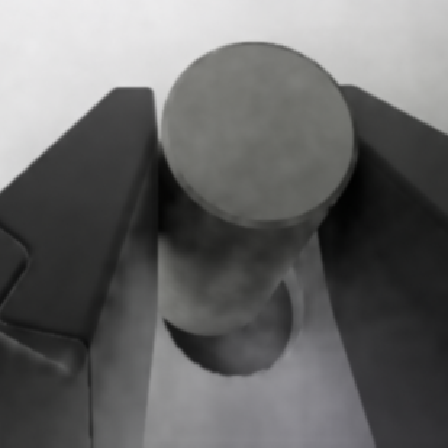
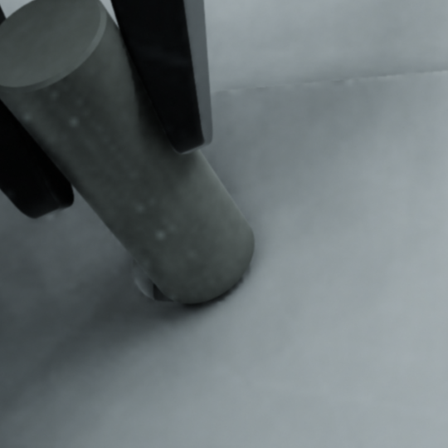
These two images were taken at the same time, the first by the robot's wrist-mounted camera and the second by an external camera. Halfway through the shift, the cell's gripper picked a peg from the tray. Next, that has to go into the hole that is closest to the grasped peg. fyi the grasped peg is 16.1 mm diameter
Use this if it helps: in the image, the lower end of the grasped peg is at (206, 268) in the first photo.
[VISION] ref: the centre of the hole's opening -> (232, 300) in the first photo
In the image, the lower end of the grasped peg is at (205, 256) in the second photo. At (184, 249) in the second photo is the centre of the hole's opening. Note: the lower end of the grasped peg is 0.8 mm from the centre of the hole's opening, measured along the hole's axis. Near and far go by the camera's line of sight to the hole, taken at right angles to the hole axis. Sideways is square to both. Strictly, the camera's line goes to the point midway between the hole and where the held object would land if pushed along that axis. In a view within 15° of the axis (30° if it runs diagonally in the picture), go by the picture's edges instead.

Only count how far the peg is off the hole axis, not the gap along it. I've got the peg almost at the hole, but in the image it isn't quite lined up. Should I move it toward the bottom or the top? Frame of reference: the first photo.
bottom
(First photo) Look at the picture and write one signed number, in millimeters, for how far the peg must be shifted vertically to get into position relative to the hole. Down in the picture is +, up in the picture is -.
+3.7 mm
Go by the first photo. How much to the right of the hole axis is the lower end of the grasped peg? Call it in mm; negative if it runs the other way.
-3.1
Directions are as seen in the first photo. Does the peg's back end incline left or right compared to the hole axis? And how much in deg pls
1° left
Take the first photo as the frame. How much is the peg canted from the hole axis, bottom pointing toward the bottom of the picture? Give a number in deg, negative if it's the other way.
1
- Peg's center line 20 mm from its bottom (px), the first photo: (223, 225)
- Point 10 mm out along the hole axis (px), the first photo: (243, 284)
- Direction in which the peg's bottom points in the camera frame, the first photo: [0.00, 0.46, 0.89]
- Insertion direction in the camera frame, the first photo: [-0.02, 0.45, 0.89]
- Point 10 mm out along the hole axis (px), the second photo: (155, 213)
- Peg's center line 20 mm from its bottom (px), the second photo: (148, 180)
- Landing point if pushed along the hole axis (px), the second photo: (207, 259)
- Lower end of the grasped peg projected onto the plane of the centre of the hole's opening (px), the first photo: (205, 269)
